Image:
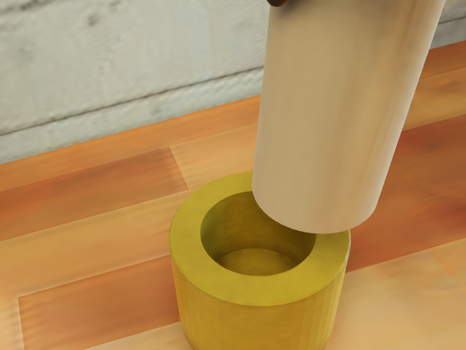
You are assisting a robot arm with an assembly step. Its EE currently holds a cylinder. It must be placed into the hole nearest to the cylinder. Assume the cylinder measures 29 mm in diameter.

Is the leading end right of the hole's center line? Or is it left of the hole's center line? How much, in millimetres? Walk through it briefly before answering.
Leading end at (313, 189), hole at (257, 230)
Gap along the axis ≈ 23.4 mm
Pushed straight in, it lands at (305, 251)
Its miss has a component of 49.5 px right
Scale that way ≈ 3.72 px/mm
Offset = 49.5 / 3.72 = 13.3 mm
Answer: 13.3 mm right

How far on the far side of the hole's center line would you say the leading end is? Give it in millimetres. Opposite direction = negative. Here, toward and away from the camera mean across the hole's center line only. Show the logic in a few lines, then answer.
Leading end at (313, 189), hole at (257, 230)
Gap along the axis ≈ 23.4 mm
Pushed straight in, it lands at (305, 251)
Its miss has a component of 17.3 px towards the camera
Scale that way ≈ 2.74 px/mm
Offset = 17.3 / 2.74 = 6.3 mm
Answer: -6.3

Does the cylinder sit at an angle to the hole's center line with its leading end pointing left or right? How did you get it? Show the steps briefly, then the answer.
Leading end at (313, 189)
30 mm back along its center line: (336, 80)
If it were straight, that would be at (327, 81)
The difference has a component of 9.0 px right
At about 5.24 px/mm, that's 9.0 / 5.24 = 1.7 mm
Its upper end leans asin(1.7 / 30) = 3° that way, so its leading end points left
Answer: Left
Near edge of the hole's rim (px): (251, 275)
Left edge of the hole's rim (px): (200, 226)
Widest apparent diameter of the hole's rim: 116 px
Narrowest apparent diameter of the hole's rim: 85 px
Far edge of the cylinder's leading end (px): (314, 150)
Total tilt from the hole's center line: 3°
